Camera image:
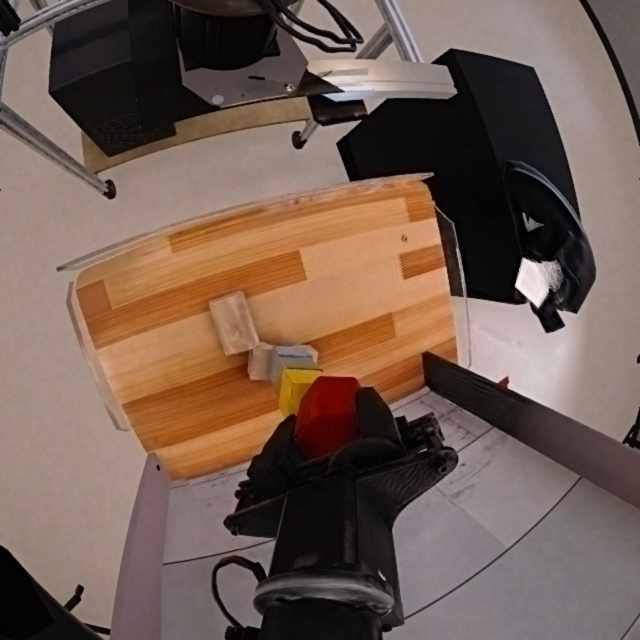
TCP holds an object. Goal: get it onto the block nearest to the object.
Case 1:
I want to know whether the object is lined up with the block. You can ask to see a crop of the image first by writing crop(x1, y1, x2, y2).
crop(270, 330, 430, 490)
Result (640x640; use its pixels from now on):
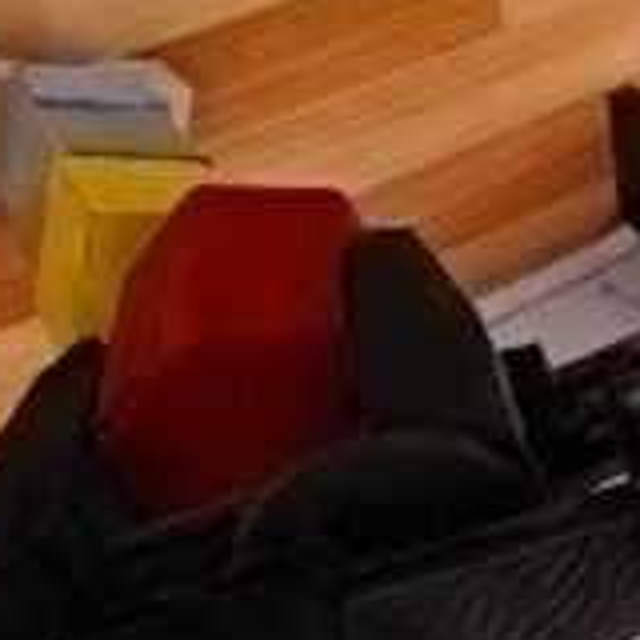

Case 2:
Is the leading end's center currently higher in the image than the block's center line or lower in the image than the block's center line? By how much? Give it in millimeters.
6 mm higher

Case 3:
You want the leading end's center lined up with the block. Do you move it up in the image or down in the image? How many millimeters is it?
6 mm down

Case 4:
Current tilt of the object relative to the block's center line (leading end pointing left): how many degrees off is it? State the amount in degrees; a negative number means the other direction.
-21

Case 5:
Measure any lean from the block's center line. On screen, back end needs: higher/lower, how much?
Higher, 7°

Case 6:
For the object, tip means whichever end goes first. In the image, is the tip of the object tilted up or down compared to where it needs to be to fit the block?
up

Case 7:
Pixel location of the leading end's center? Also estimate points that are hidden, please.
[262, 291]

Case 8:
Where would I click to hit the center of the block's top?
[162, 297]

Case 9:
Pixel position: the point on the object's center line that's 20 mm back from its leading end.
[261, 364]

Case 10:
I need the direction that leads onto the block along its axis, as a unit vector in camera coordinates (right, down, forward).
[-0.31, -0.16, 0.94]

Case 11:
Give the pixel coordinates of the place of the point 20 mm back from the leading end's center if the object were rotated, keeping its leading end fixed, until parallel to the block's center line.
[313, 346]

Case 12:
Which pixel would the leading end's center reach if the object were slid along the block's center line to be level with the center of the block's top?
[232, 257]
